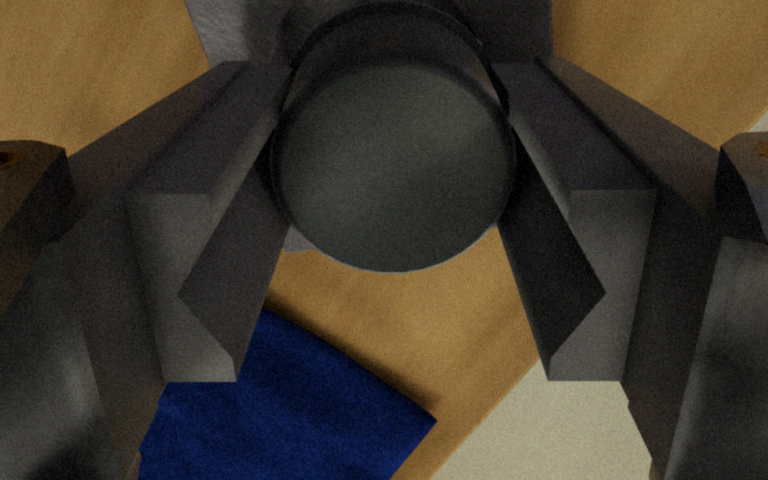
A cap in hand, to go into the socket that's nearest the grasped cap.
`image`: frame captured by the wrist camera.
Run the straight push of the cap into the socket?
Not yet. Swing the cap's rear end 10° away from the camera, pivoting on its leading end. Shift the cap 3.3 mm left and 1.3 mm towards the camera. Then guide it straight in.
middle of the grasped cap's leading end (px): x=391, y=113
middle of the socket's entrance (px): x=375, y=79
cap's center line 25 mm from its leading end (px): x=393, y=175
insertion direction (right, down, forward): [0.04, -0.66, 0.75]
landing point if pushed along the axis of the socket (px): x=392, y=87
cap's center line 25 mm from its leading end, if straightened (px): x=384, y=201
